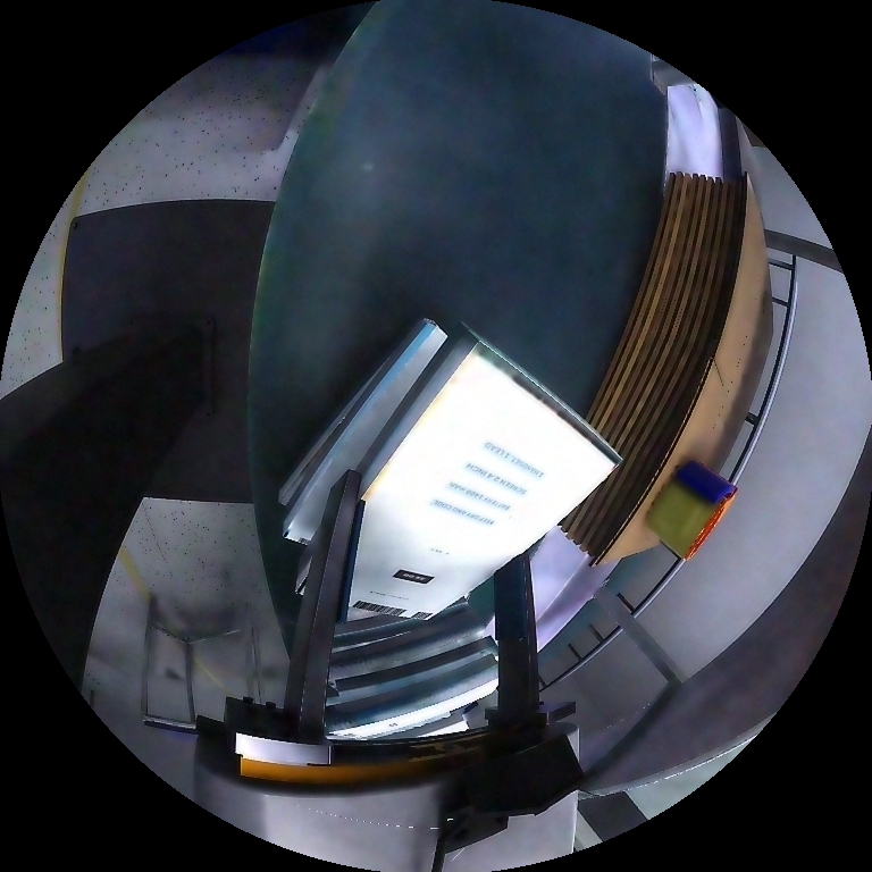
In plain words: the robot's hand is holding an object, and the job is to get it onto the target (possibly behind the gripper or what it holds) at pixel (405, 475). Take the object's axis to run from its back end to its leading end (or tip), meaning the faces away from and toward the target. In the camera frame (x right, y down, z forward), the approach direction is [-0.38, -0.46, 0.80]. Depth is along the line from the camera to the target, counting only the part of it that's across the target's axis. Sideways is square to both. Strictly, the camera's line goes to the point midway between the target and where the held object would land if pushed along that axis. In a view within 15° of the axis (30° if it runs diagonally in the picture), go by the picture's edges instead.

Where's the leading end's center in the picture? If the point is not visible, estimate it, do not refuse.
[434, 506]
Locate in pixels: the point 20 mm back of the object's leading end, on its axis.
[440, 538]
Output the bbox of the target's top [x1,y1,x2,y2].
[281, 324, 526, 569]
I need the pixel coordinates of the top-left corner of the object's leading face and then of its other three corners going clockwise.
[459, 320], [595, 430], [422, 589], [299, 557]
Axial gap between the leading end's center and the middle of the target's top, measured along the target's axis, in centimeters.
3.9 cm
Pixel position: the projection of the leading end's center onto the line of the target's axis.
[429, 518]
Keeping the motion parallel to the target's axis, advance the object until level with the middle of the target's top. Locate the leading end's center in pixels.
[409, 464]
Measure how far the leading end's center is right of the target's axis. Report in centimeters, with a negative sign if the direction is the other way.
0.5
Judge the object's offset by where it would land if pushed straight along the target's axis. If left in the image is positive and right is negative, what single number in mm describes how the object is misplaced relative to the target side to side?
-5 mm
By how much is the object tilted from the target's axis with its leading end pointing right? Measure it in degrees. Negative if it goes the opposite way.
14
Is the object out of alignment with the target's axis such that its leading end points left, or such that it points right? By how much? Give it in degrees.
Right, 14 degrees
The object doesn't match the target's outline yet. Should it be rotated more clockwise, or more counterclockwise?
It should be rotated more clockwise.
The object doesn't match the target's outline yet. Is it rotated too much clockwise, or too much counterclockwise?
It's rotated too much counterclockwise.
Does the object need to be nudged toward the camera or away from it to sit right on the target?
Away from it
